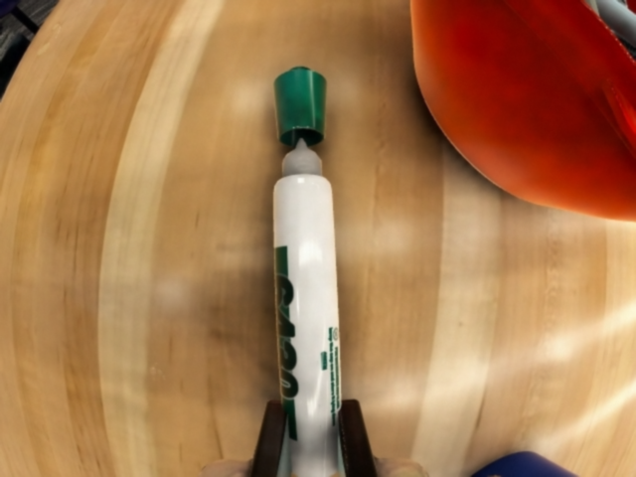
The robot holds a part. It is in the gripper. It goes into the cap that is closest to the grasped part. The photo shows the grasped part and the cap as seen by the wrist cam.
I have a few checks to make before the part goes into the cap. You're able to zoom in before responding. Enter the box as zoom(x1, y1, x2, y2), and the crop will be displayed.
zoom(180, 90, 400, 310)
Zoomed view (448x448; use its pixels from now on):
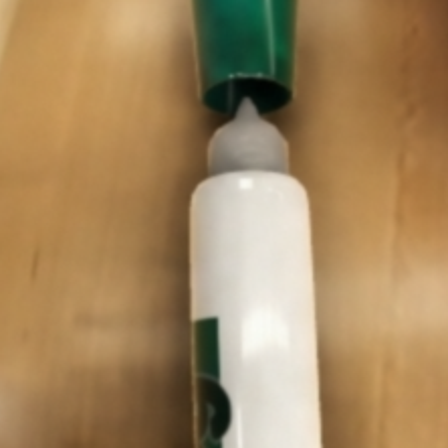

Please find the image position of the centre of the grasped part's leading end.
(246, 98)

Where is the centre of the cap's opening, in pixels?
(247, 98)

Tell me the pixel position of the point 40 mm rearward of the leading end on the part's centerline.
(254, 359)

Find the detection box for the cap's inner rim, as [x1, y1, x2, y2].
[203, 77, 290, 115]

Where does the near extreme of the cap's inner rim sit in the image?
(246, 77)

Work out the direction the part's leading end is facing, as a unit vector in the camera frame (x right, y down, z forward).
[-0.04, -0.99, 0.13]

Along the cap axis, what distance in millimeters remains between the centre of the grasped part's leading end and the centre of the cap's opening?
1.3 mm

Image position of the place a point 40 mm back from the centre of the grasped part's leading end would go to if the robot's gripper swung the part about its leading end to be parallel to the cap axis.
(255, 359)

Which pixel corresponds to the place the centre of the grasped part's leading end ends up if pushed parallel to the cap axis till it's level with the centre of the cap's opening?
(246, 91)

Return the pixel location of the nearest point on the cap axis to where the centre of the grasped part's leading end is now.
(247, 105)

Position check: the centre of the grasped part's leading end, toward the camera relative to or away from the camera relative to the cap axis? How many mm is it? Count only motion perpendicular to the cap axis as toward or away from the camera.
Toward, 2.3 mm

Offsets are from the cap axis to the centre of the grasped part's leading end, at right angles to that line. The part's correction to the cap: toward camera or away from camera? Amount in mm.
Away from camera, 2.3 mm.

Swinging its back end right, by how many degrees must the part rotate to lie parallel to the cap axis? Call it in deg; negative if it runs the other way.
0

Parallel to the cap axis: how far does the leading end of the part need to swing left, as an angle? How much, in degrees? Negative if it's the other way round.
0
